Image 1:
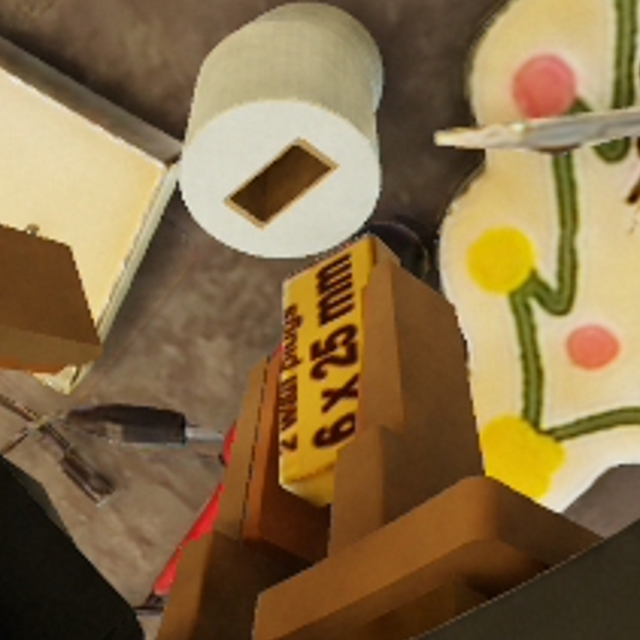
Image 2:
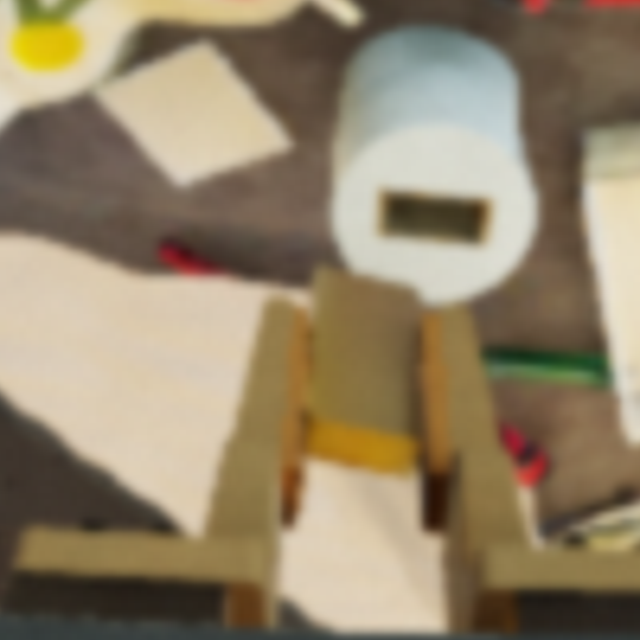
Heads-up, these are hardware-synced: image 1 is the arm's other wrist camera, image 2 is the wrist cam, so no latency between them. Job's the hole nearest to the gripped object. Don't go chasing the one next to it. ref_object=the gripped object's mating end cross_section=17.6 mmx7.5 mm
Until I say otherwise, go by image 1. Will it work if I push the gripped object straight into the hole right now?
No. Turn the gripped object 9.3° counterclockwise, as seen from its tail end. Shift the gripped object 0.0108 m left and 0.0084 m away from the camera. Then slide it straight in.
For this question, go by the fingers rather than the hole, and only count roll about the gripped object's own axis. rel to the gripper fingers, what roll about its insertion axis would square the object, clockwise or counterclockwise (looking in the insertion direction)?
counterclockwise
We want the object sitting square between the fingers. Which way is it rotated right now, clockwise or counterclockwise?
Right now it's rotated clockwise, by 12.4°.
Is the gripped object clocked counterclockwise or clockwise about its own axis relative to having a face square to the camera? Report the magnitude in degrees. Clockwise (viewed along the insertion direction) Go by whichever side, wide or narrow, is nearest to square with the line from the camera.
counterclockwise, 34.8°
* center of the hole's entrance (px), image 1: [279, 184]
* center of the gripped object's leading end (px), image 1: [340, 265]
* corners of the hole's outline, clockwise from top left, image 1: [228, 198], [296, 141], [331, 168], [263, 224]
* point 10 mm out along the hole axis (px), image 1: [277, 216]
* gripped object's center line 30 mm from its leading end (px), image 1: [343, 411]
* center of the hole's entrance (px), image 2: [434, 218]
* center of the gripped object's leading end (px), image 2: [363, 293]
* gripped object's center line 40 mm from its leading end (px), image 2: [365, 447]
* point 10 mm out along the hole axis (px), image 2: [436, 244]
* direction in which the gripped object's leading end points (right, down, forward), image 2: [-0.05, -0.57, 0.82]
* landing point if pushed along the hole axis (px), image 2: [364, 201]
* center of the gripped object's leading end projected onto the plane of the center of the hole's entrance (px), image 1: [336, 149]
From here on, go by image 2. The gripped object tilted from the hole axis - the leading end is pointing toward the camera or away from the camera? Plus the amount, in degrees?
0.0°
